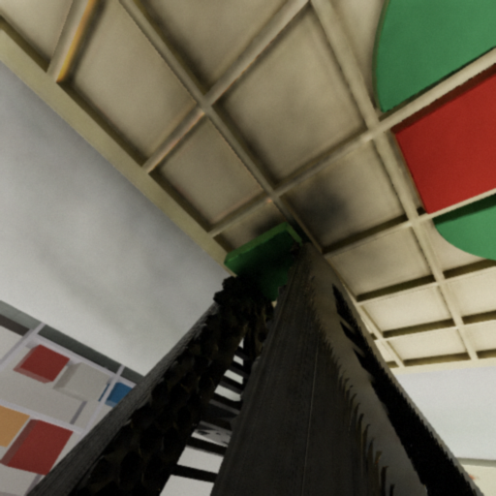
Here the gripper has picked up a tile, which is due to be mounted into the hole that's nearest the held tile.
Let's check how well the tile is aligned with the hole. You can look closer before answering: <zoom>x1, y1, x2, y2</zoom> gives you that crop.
<zoom>170, 140, 390, 360</zoom>
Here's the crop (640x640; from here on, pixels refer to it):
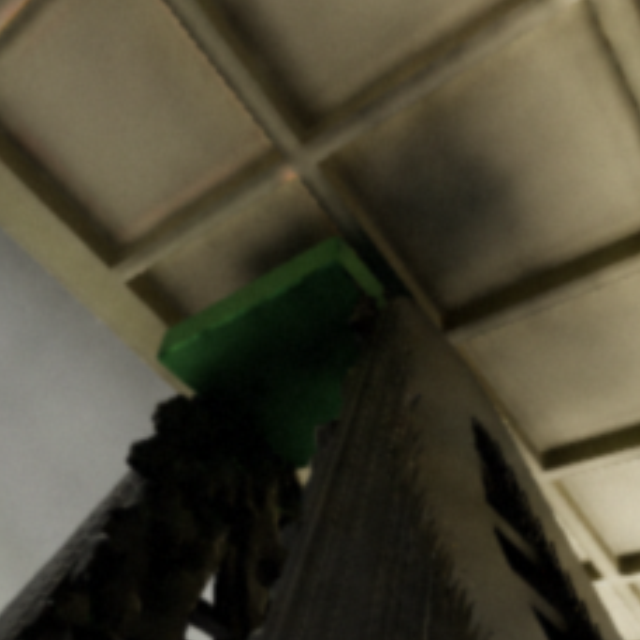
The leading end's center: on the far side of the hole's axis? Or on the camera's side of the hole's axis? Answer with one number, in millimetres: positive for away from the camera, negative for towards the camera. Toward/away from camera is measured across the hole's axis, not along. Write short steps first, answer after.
Leading end at [310, 355], hole at [271, 311]
Gap along the axis ≈ 4.9 mm
Pushed straight in, it lands at [313, 328]
Its miss has a component of 9.8 px away from the camera
Scale that way ≈ 5.96 px/mm
Offset = 9.8 / 5.96 = 1.6 mm
=> 1.6
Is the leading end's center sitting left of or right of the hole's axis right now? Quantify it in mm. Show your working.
Leading end at [310, 355], hole at [271, 311]
Gap along the axis ≈ 4.9 mm
Pushed straight in, it lands at [313, 328]
Its miss has a component of 44.7 px right
Scale that way ≈ 7.96 px/mm
Offset = 44.7 / 7.96 = 5.6 mm
=> 5.6 mm right
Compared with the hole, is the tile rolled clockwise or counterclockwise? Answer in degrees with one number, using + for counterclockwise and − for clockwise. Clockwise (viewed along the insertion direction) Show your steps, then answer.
Across its leading end, its midline runs from [230, 392] to [405, 311]
Matched to the hole, that would run from [228, 391] to [406, 313]
So it's rolled about 1° counterclockwise
=> 1
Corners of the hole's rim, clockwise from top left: [121, 282], [297, 174], [426, 342], [252, 411]
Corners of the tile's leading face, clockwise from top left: [162, 331], [338, 231], [463, 380], [290, 446]
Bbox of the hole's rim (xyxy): [121, 174, 426, 411]
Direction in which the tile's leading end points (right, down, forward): [0.16, -0.66, 0.73]
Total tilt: 2°
